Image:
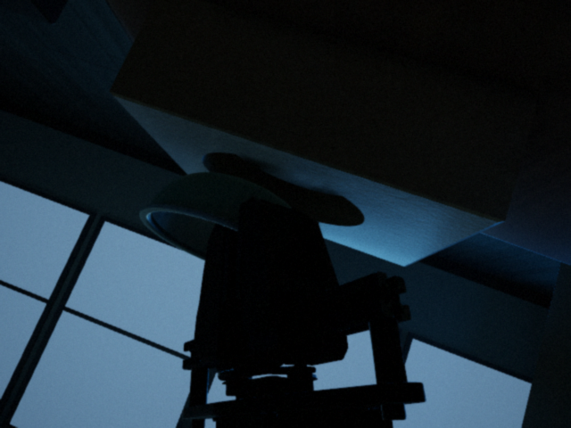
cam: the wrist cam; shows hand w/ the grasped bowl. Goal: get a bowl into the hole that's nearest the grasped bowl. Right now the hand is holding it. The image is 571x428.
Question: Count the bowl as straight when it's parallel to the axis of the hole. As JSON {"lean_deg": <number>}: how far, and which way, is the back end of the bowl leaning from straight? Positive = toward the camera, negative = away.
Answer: {"lean_deg": 10}

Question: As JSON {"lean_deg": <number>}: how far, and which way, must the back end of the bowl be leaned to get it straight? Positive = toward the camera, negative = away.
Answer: {"lean_deg": -10}

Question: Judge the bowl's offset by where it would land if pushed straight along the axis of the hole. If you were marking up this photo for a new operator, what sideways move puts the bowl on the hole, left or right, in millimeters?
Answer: Right, 13.5 mm

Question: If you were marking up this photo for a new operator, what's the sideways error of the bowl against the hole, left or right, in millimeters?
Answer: Left, 13.5 mm

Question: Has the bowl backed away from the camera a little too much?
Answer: Yes

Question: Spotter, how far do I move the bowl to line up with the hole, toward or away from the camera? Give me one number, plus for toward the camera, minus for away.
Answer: +13.0 mm

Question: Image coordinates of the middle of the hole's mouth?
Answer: (282, 193)

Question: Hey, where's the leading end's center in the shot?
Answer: (244, 199)

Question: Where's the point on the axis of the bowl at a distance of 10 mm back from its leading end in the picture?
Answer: (236, 220)

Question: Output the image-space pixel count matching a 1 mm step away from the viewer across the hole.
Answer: 0.6

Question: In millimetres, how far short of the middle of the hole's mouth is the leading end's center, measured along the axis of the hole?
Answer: 5.4 mm

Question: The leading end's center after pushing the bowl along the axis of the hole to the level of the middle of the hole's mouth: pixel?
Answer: (249, 187)
